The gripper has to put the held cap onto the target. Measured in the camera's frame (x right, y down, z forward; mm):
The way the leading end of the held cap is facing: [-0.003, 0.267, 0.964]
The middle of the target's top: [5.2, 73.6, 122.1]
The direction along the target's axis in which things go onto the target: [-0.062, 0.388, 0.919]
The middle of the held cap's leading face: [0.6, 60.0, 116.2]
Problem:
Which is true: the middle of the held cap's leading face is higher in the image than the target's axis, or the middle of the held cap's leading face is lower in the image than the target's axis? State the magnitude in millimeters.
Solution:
higher, 10 mm
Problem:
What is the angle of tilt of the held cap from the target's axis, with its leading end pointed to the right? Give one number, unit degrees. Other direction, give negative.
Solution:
3.3
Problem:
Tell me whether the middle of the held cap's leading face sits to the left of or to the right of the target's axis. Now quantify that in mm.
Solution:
left, 5 mm
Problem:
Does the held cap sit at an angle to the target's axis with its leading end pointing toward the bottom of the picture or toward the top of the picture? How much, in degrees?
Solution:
up, 7.4°
